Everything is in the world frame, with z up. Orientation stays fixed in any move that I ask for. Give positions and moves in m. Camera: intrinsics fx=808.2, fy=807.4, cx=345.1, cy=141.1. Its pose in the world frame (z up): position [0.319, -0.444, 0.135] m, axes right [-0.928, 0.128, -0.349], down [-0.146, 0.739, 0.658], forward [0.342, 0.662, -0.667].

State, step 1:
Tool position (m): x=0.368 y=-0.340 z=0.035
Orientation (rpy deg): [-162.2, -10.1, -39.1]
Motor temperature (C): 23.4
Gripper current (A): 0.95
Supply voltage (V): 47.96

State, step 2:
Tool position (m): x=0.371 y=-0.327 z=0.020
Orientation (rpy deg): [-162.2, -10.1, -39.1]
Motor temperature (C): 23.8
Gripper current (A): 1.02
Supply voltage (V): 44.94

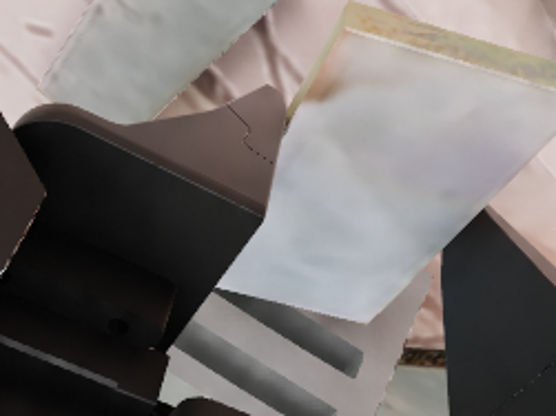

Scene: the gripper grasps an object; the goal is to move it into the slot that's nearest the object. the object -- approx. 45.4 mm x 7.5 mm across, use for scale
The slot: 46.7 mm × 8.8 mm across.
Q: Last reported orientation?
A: [-162.2, -10.1, -39.1]
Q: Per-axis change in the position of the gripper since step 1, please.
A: x=0.003 y=0.013 z=-0.015
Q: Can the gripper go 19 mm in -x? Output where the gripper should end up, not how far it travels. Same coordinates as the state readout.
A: x=0.352 y=-0.327 z=0.020
